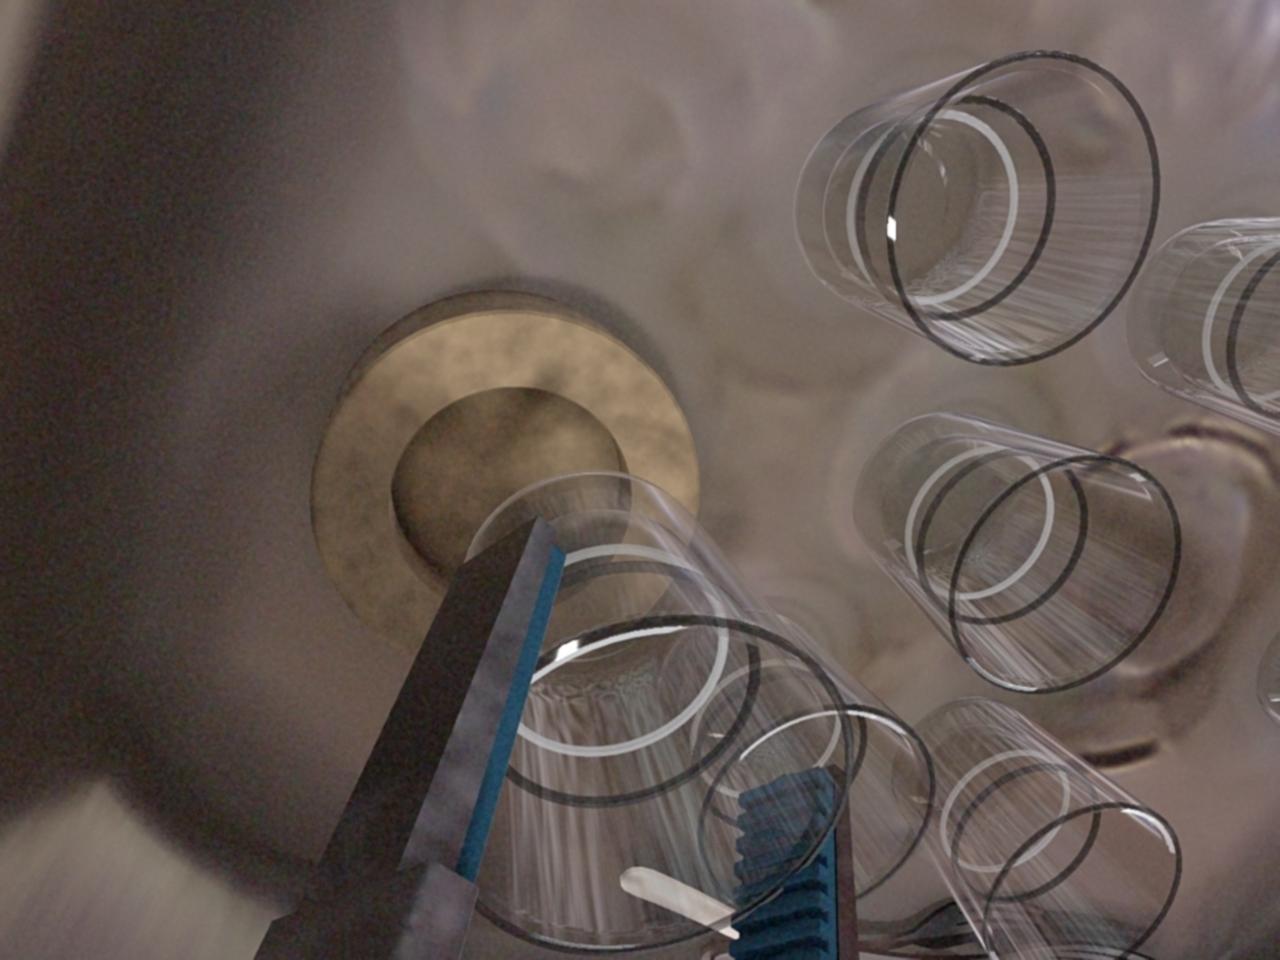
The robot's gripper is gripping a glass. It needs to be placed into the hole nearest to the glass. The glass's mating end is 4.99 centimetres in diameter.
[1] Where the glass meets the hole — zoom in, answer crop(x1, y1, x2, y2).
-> crop(170, 160, 820, 810)
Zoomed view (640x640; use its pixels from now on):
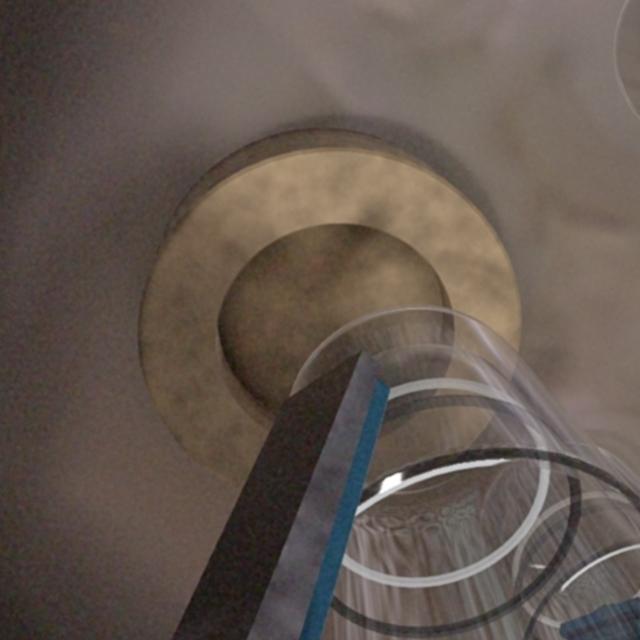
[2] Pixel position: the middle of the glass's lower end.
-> (408, 412)
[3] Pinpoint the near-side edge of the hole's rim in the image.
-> (299, 229)
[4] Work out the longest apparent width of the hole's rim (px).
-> 240 px
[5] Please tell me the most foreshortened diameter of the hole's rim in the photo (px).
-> 222 px
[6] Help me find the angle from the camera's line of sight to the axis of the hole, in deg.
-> 20°
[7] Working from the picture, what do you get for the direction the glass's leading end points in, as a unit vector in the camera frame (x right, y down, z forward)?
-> [-0.21, -0.40, 0.89]
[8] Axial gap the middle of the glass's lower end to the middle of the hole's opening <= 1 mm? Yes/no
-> No
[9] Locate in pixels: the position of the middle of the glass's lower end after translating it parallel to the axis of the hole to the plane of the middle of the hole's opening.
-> (390, 366)
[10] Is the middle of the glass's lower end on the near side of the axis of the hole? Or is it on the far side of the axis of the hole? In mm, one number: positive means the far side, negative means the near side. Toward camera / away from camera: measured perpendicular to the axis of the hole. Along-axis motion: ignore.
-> 10
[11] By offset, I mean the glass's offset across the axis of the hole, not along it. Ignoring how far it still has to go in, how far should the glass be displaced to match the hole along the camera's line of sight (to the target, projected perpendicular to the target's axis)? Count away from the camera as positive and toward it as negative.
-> -10 mm
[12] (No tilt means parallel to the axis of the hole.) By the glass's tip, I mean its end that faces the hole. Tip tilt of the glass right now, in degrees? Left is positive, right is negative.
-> -2°
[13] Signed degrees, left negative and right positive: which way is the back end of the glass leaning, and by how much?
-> -2°
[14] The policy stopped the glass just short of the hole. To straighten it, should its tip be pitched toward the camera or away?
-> Its tip should be pitched away from the camera.
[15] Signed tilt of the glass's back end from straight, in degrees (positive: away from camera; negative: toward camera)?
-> +5°
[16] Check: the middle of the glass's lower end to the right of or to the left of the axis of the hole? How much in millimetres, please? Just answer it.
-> Right, 9 mm
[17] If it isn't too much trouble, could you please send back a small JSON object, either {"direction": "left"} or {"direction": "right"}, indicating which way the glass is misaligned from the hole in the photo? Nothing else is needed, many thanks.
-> {"direction": "right"}
